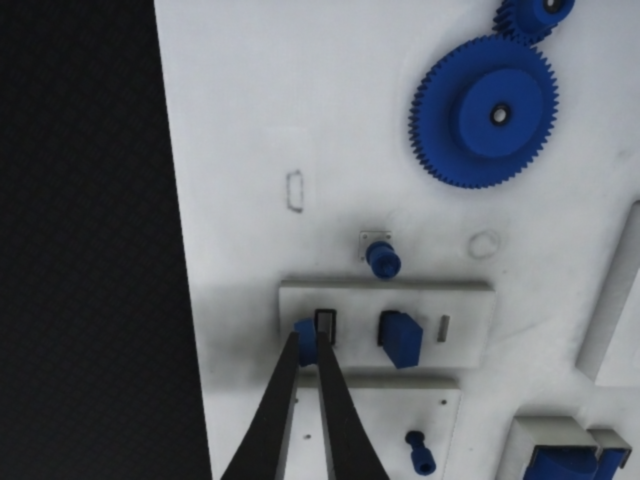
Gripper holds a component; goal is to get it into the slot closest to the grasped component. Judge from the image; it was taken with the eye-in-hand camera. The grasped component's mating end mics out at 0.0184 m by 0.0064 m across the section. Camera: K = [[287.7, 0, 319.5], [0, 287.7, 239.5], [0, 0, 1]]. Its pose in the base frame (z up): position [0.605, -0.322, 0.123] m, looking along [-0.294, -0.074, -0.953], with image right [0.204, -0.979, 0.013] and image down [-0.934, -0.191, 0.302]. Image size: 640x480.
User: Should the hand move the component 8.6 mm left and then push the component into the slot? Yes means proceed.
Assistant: No. That move goes the wrong way. Swing the component's rear end 20° to the far side, pivoting on its leading end. Roll it 15° clockwise, as seen from its rear end. Shift the component 8.6 mm right. Then slide it straight in.
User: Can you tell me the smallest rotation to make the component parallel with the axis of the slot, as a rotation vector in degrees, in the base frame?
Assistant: [3, -19, 0]
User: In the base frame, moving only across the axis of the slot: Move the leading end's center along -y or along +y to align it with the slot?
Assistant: -y
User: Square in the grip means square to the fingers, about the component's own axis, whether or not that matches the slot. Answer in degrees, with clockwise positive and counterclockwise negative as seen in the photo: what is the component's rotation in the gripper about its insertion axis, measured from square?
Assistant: -15°
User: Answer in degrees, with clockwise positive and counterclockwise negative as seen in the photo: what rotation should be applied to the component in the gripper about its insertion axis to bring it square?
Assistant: +15°
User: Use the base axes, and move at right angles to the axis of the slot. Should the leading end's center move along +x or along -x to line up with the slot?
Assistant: +x
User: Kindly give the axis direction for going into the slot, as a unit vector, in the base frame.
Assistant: [0.00, 0.00, -1.00]
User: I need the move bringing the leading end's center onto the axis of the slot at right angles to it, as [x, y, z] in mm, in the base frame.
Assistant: [1.4, -8.5, 0.0]
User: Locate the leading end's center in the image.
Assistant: (308, 335)
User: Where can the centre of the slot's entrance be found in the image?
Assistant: (324, 328)
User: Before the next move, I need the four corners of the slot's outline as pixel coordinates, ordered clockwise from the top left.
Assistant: (318, 312), (332, 312), (330, 343), (317, 343)
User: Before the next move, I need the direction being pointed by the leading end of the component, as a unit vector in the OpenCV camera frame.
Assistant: [-0.03, 0.04, 1.00]
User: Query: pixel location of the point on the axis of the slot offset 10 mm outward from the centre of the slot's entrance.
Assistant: (325, 339)
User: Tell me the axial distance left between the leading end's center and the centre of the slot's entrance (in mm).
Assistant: 7.0 mm
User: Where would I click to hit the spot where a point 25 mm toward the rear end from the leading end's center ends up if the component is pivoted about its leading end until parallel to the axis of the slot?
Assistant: (307, 370)
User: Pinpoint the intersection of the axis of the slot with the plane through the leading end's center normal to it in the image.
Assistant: (325, 336)
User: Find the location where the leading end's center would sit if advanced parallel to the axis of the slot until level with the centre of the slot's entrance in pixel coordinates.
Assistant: (308, 327)
